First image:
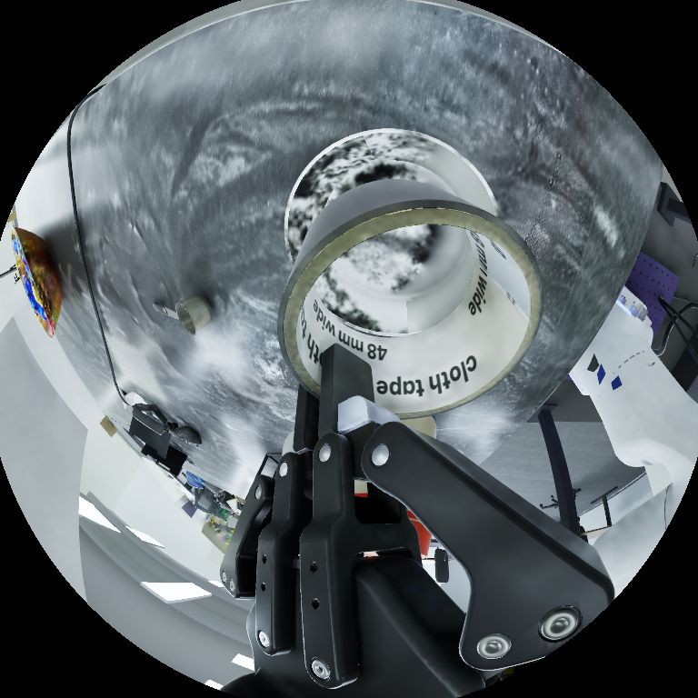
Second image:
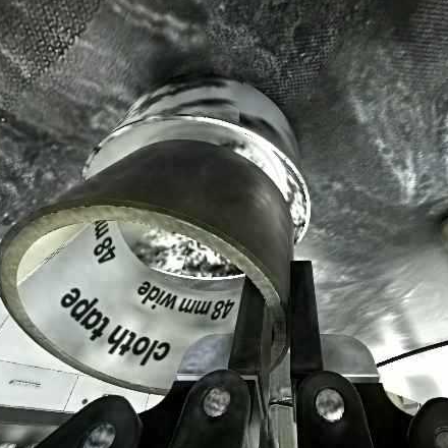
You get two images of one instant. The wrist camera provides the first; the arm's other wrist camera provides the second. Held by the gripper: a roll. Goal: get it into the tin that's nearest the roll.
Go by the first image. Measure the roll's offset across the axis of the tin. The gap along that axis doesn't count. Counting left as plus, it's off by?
-6 mm
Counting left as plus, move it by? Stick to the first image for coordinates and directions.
6 mm
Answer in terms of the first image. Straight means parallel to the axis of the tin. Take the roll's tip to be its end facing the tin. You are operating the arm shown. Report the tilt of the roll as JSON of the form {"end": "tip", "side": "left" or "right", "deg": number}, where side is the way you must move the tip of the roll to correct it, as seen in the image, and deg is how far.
{"end": "tip", "side": "right", "deg": 14}
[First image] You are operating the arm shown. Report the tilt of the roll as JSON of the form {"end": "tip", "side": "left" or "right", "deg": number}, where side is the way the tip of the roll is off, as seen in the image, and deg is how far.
{"end": "tip", "side": "left", "deg": 14}
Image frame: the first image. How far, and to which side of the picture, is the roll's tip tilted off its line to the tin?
14° to the left
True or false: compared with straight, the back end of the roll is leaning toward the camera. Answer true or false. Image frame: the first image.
false
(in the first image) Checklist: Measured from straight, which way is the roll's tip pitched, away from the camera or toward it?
The tip is pitched 3° toward the camera.
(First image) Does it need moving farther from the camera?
No.
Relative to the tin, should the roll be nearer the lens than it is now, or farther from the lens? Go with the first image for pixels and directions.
Nearer
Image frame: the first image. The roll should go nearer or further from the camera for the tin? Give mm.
Nearer, 10 mm.
